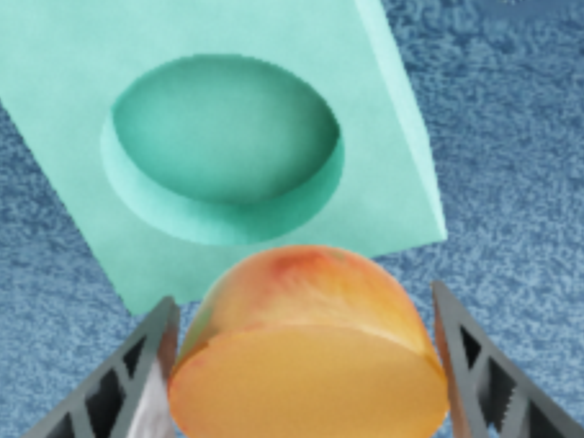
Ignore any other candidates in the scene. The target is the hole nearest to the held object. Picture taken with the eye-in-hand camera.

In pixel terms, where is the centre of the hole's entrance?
[222, 155]

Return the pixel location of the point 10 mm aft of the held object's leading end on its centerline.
[307, 364]

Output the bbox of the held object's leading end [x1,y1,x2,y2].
[205, 239, 407, 362]

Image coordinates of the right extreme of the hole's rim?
[344, 161]

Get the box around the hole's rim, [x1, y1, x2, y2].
[101, 54, 344, 245]

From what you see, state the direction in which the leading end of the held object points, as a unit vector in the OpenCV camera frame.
[0.02, -0.60, 0.80]

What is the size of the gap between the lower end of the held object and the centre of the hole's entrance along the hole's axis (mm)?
13

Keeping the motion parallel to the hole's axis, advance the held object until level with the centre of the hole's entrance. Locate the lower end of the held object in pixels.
[305, 241]

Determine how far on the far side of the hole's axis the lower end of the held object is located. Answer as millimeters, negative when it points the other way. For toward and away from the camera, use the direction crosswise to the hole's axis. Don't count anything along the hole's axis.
+17

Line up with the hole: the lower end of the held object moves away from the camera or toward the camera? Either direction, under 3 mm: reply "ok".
Toward

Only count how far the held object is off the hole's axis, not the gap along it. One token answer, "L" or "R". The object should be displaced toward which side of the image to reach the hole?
L

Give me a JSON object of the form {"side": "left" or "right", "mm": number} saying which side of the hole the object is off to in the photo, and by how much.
{"side": "right", "mm": 14}

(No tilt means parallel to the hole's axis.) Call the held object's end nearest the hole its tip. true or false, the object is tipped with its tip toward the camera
true

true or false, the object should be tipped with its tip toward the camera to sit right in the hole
false
